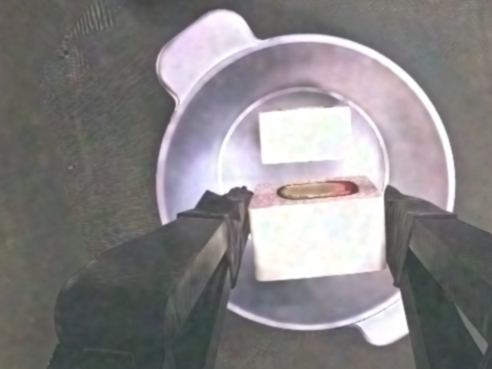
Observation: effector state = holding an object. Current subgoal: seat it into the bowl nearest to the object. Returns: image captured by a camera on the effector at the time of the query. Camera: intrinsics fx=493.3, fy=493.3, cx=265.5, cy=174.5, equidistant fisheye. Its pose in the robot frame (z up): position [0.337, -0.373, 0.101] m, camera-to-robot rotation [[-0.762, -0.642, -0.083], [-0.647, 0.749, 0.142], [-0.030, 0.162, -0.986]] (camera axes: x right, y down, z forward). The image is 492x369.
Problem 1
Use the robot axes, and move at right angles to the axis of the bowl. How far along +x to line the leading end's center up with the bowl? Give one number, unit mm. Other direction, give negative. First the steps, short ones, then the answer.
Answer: Move right ≈ -0.3 mm, along [-0.76, -0.65, 0.00]
Move down in the image ≈ -2.2 mm, along [-0.65, 0.76, 0.00]
x: -0.3 × -0.76 + -2.2 × -0.65 = 1.7 mm
Answer: +1.7
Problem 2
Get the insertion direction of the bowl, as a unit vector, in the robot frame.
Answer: [0.00, 0.00, -1.00]
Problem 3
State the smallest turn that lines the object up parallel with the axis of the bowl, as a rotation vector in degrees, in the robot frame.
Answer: [0, 0, 0]
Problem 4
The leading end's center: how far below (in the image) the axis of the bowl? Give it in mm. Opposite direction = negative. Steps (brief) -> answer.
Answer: Leading end at (313, 209), bowl at (309, 191)
Gap along the axis ≈ 21.4 mm
Pushed straight in, it lands at (310, 196)
Its miss has a component of 5.5 px down in the image
Scale that way ≈ 2.55 px/mm
Offset = 5.5 / 2.55 = 2.2 mm
Answer: +2.2
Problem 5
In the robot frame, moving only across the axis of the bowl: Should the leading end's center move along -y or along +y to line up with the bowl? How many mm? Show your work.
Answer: Move right ≈ -0.3 mm, along [-0.76, -0.65, 0.00]
Move down in the image ≈ -2.2 mm, along [-0.65, 0.76, 0.00]
y: -0.3 × -0.65 + -2.2 × 0.76 = -1.5 mm
Answer: -y, 1.5 mm
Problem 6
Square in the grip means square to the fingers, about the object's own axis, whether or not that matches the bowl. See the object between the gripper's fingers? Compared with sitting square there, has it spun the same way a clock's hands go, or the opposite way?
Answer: It has spun the opposite way to a clock's hands, by 6°.
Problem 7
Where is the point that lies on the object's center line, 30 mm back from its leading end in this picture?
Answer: (320, 233)
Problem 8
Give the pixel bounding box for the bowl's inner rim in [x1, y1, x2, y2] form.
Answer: [163, 42, 447, 324]
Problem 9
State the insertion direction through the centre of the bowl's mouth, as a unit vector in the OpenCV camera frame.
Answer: [0.03, -0.16, 0.99]
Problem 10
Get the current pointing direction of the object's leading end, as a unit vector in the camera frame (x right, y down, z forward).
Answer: [0.03, -0.16, 0.99]
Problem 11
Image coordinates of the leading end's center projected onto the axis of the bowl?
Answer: (312, 203)
